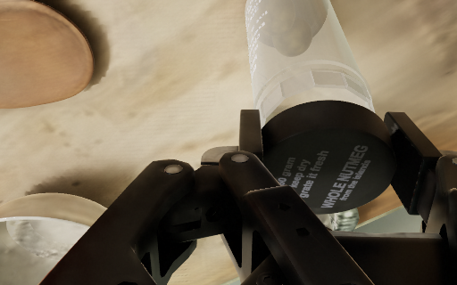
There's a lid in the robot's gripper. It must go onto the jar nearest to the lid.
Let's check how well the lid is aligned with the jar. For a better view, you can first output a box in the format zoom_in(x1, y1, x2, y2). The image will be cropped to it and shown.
zoom_in(240, 20, 450, 230)
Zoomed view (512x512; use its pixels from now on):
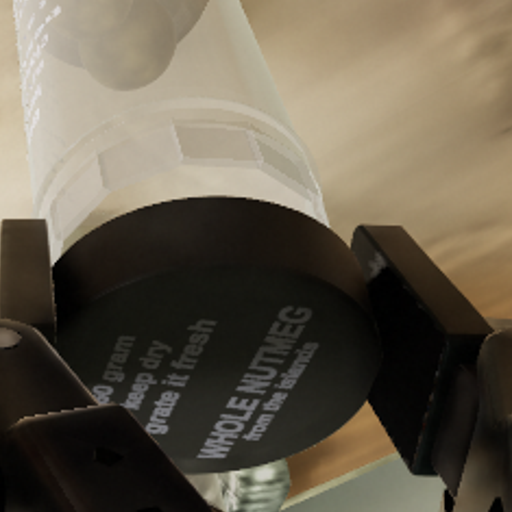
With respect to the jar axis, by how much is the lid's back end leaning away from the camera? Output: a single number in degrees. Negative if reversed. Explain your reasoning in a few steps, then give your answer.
Leading end at (196, 315)
10 mm back along its center line: (203, 365)
If it were straight, that would be at (210, 361)
The difference has a component of 2.4 px away from the camera
At about 4.48 px/mm, that's 2.4 / 4.48 = 0.5 mm
Its back end leans asin(0.5 / 10) = 3° that way, so its leading end points toward the camera
Answer: +3
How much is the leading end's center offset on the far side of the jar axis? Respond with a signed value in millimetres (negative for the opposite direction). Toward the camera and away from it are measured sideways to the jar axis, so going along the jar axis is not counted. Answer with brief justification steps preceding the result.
Leading end at (196, 315), jar at (188, 274)
Gap along the axis ≈ 2.9 mm
Pushed straight on, it lands at (193, 302)
Its miss has a component of 28.3 px away from the camera
Scale that way ≈ 4.59 px/mm
Offset = 28.3 / 4.59 = 6.2 mm
Answer: +6.2
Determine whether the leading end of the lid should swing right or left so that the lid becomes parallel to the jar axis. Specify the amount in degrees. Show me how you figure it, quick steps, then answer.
Leading end at (196, 315)
10 mm back along its center line: (203, 365)
If it were straight, that would be at (210, 361)
The difference has a component of 7.5 px left
At about 6.87 px/mm, that's 7.5 / 6.87 = 1.1 mm
Its back end leans asin(1.1 / 10) = 6° that way, so its leading end points right
Answer: Left, 6°
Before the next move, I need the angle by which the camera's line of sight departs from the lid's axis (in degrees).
49°
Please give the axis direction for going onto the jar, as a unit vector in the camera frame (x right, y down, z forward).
[-0.04, -0.68, 0.73]
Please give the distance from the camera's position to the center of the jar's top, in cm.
16.4 cm
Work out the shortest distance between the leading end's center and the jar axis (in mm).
6.2 mm
